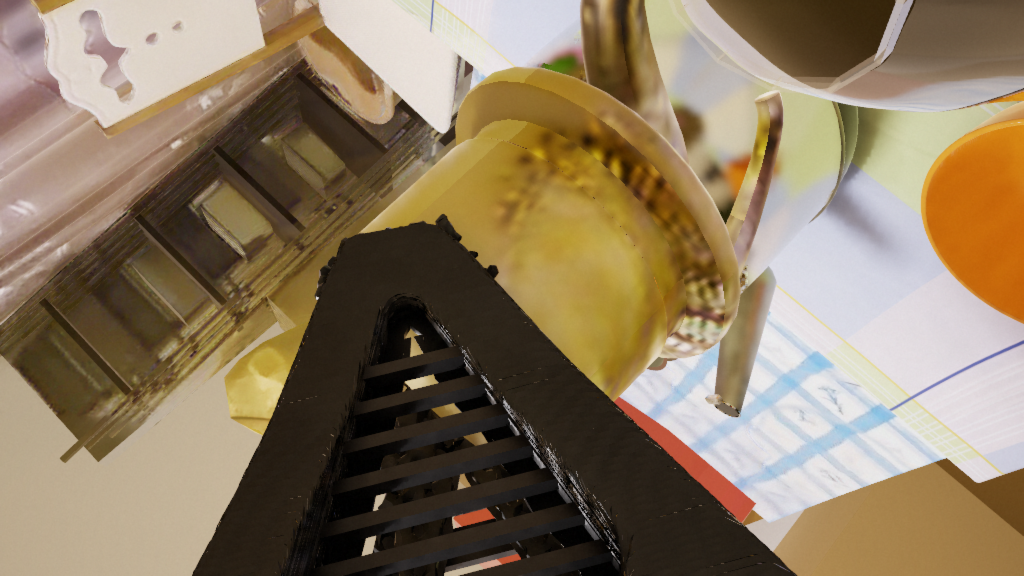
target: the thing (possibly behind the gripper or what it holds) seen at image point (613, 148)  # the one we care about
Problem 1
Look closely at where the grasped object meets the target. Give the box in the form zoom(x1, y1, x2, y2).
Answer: zoom(390, 0, 810, 420)
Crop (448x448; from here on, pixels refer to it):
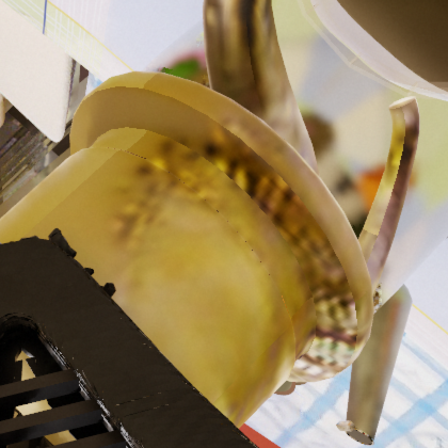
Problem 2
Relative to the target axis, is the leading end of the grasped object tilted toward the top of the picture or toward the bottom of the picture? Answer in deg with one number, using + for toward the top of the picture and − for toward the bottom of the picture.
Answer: 0
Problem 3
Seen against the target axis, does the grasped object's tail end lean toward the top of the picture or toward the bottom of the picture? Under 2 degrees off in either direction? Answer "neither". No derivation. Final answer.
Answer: neither
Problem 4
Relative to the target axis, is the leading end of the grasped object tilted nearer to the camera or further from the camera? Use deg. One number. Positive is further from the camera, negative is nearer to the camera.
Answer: 1
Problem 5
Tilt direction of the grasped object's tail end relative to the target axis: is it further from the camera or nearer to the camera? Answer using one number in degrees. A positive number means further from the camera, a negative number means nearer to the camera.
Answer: -1
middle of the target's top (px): (238, 157)
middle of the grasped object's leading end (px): (223, 224)
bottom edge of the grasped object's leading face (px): (345, 356)
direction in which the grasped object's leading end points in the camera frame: [0.67, -0.64, 0.37]
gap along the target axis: 0.011 m
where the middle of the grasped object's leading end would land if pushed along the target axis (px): (263, 186)
